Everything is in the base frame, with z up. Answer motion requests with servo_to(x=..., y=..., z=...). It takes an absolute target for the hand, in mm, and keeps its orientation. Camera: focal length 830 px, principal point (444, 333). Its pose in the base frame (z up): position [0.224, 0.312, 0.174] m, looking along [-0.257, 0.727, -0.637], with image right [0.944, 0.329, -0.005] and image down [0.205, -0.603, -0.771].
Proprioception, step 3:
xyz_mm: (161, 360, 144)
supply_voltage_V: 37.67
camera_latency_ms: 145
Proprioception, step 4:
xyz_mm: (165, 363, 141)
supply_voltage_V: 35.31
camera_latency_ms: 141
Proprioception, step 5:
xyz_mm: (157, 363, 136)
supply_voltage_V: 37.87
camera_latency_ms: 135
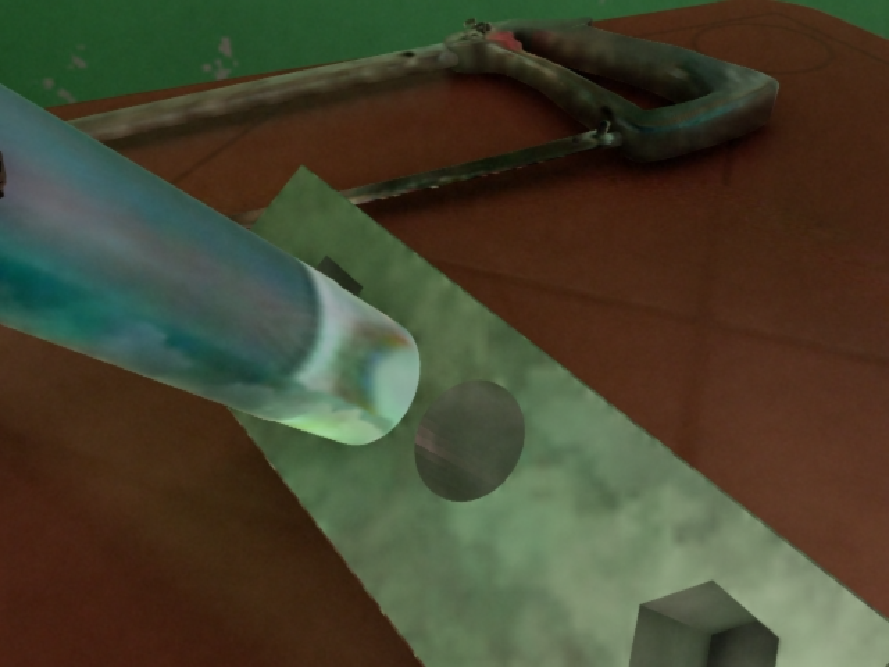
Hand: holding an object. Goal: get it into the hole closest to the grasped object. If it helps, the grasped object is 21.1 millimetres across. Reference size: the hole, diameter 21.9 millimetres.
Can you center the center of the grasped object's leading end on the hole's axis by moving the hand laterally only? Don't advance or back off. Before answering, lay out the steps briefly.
Now at (157, 363, 136)
Move by (2, -1, 0)
x: 157 + 2 = 159
y: 363 - 1 = 362
z: 136 + 0 = 136
So: servo_to(x=159, y=362, z=136)
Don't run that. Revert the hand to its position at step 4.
servo_to(x=165, y=363, z=141)
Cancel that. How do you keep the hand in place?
servo_to(x=157, y=363, z=136)
